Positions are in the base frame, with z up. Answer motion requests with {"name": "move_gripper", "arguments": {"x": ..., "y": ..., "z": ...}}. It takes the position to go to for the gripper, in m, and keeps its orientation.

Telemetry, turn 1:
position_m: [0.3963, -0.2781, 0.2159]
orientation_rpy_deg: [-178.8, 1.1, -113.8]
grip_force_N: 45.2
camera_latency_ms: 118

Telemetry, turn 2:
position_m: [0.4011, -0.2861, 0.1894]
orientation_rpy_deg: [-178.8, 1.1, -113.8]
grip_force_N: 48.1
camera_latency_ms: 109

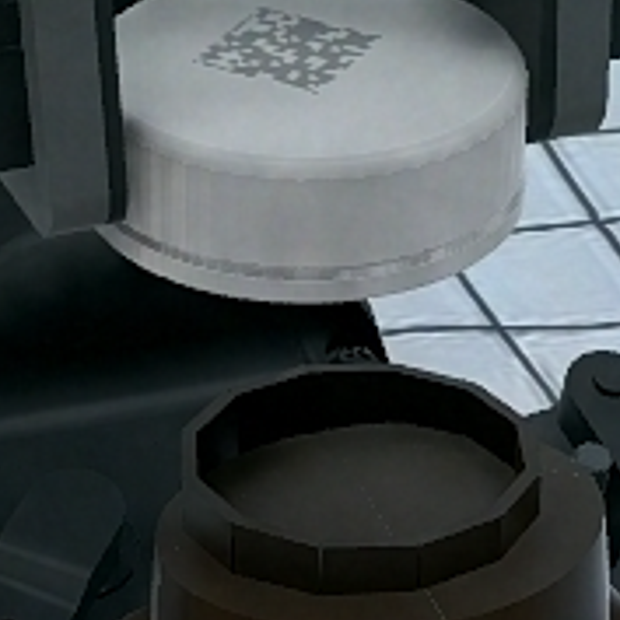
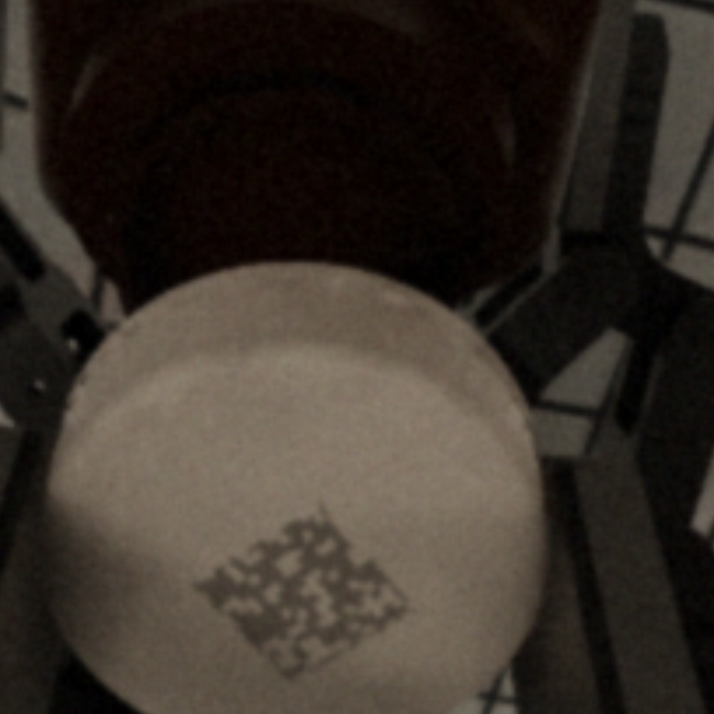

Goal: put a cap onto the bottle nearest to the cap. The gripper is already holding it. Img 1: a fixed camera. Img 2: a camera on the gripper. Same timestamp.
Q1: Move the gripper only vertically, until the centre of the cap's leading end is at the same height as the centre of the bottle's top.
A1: {"name": "move_gripper", "arguments": {"x": 0.4011, "y": -0.2861, "z": 0.1661}}

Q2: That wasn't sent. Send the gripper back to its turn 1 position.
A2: {"name": "move_gripper", "arguments": {"x": 0.3963, "y": -0.2781, "z": 0.2159}}

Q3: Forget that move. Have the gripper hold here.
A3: {"name": "move_gripper", "arguments": {"x": 0.4011, "y": -0.2861, "z": 0.1894}}
